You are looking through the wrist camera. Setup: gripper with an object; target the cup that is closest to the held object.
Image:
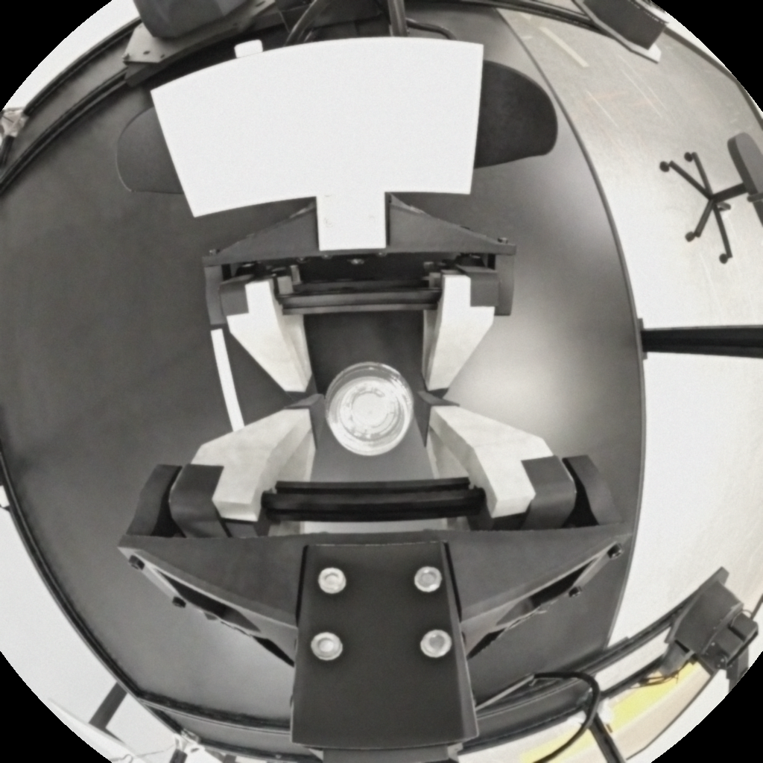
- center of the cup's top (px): (369, 417)
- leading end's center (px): (369, 407)
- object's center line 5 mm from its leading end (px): (369, 410)
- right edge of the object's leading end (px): (415, 407)
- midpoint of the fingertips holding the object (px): (369, 409)
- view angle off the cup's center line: 12 degrees
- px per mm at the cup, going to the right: 1.8
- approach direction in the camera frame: [-0.02, -0.10, 1.00]
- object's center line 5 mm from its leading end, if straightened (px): (369, 409)
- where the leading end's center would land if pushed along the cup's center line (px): (369, 406)
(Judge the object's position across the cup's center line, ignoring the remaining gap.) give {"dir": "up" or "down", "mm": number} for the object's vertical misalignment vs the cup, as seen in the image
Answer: {"dir": "up", "mm": 5.9}
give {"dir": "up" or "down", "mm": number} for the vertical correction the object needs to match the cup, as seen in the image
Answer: {"dir": "down", "mm": 5.9}
